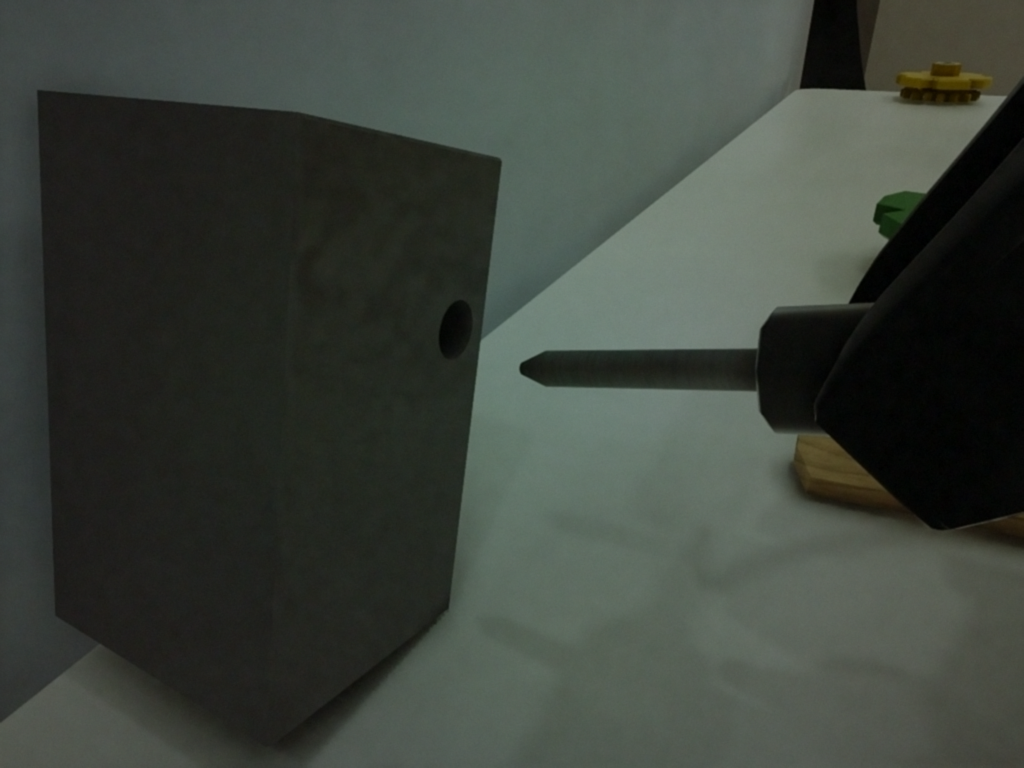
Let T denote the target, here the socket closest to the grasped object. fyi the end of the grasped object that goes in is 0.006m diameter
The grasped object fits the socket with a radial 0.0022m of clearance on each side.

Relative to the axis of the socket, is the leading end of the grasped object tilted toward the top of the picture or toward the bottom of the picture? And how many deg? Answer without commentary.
12 degrees down

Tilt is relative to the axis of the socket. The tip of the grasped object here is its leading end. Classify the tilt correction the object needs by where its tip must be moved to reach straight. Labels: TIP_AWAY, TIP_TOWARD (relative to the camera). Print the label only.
TIP_TOWARD

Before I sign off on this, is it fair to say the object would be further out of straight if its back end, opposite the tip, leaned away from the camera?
No

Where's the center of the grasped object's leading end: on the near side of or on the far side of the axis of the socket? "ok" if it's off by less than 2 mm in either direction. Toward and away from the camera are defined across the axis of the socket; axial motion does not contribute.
Far side

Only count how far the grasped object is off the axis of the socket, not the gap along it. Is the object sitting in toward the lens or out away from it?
out

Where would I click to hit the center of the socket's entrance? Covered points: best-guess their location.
(456,330)

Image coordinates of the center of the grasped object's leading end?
(521,368)

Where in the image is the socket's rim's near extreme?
(440,325)

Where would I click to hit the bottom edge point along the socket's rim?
(449,359)

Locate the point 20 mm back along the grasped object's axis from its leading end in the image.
(632,369)

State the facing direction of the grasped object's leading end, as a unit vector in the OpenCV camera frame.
[-0.84, -0.02, 0.54]

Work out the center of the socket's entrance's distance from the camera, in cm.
12.3 cm

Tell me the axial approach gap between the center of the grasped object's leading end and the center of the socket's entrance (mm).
12.2

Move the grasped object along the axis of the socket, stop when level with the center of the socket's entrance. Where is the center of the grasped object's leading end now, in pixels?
(460,353)

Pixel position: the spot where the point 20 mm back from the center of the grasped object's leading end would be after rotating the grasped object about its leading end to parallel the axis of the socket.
(634,396)
